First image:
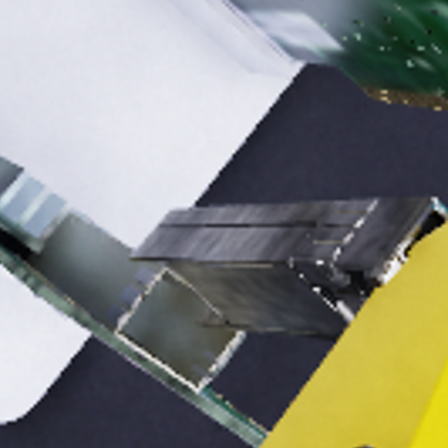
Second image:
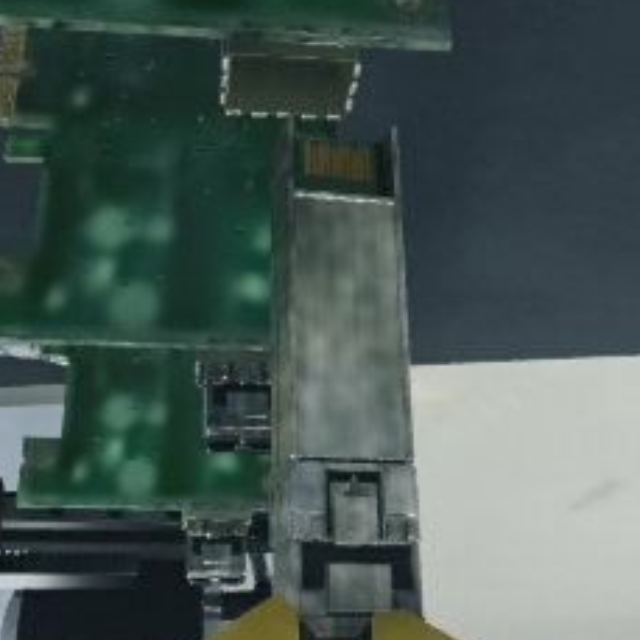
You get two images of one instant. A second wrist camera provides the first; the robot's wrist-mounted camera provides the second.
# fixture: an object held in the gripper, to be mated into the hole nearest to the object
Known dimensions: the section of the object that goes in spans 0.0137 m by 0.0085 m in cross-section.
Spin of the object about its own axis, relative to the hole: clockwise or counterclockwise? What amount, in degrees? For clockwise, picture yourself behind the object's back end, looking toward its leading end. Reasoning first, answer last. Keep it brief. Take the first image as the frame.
Across its leading end, its midline runs from [160, 292] to [202, 242]
Matched to the hole, that would run from [163, 295] to [199, 239]
So it's rolled about 8° clockwise
So: 8° clockwise
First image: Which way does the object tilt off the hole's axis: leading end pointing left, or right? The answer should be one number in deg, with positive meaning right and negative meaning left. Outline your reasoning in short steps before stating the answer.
Leading end at [181, 267]
30 mm back along its center line: [303, 271]
If it were straight, that would be at [276, 318]
The difference has a component of 30.3 px right
At about 8.5 px/mm, that's 30.3 / 8.5 = 3.6 mm
Its back end leans asin(3.6 / 30) = 7° that way, so its leading end points left
So: -7
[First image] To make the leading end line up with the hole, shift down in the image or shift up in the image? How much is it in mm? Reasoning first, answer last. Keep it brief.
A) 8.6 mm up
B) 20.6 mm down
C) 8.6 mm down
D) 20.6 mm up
Leading end at [181, 267], hole at [181, 329]
Gap along the axis ≈ 1.3 mm
Pushed straight in, it lands at [178, 265]
Its miss has a component of 64.8 px up in the image
Scale that way ≈ 7.57 px/mm
Offset = 64.8 / 7.57 = 8.6 mm
So: C
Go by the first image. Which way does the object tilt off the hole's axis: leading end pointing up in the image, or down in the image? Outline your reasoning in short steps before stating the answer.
Leading end at [181, 267]
30 mm back along its center line: [303, 271]
If it were straight, that would be at [276, 318]
The difference has a component of 41.7 px up in the image
At about 9.03 px/mm, that's 41.7 / 9.03 = 4.6 mm
Its back end leans asin(4.6 / 30) = 9° that way, so its leading end points down in the image
So: Down
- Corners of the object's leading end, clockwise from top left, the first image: [168, 207], [236, 276], [195, 327], [124, 256]
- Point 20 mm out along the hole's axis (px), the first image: [239, 369]
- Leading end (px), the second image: [332, 131]
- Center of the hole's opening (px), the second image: [289, 86]
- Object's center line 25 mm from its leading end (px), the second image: [338, 333]
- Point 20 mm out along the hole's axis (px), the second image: [292, 232]
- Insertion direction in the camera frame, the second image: [-0.02, -0.84, 0.55]
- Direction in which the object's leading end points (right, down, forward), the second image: [-0.01, -0.93, 0.38]
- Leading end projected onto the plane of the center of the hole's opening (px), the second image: [332, 123]
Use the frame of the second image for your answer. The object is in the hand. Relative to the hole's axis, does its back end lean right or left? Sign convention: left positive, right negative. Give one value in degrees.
1
